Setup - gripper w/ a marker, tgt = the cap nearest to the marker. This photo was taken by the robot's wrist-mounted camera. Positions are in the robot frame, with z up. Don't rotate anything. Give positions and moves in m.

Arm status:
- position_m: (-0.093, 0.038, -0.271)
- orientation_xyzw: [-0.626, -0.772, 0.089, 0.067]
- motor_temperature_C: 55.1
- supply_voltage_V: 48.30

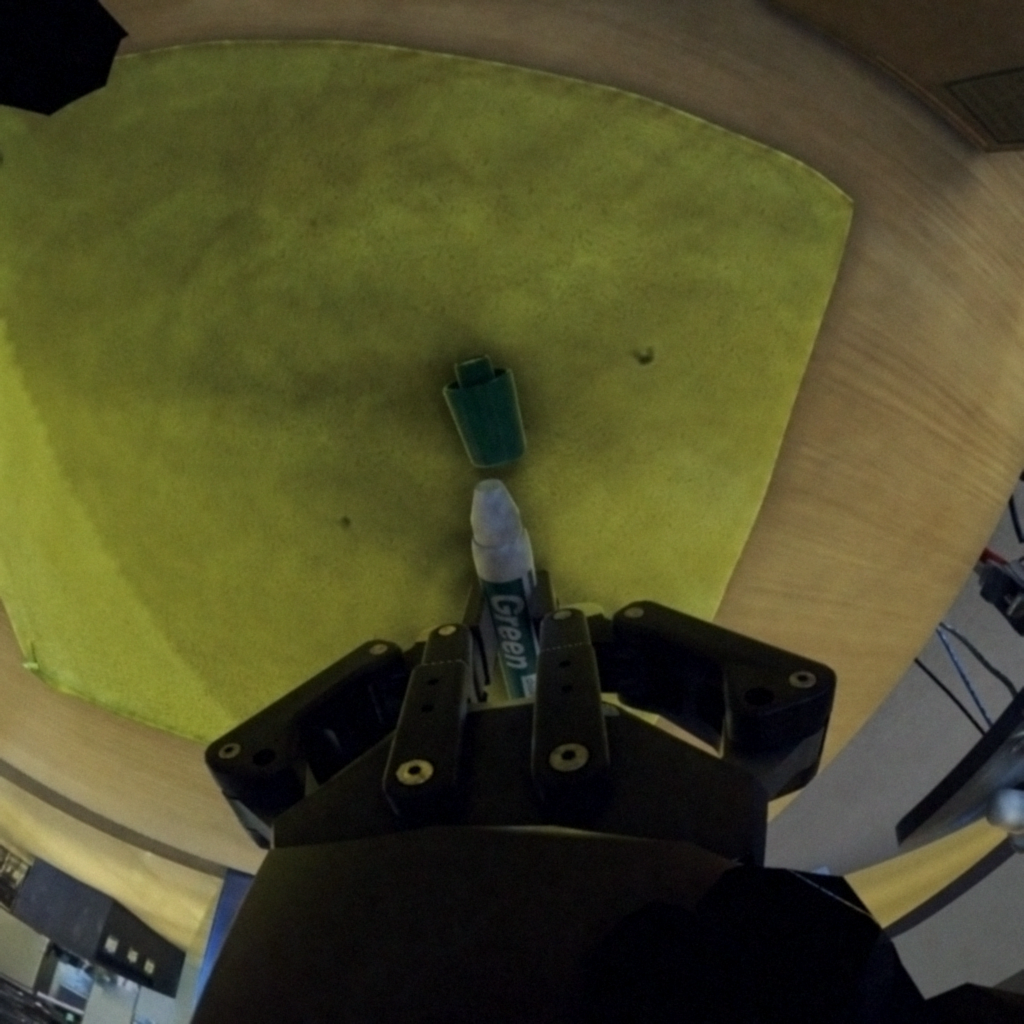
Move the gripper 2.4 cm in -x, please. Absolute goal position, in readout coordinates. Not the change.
(-0.117, 0.038, -0.271)
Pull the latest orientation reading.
[-0.626, -0.772, 0.089, 0.067]
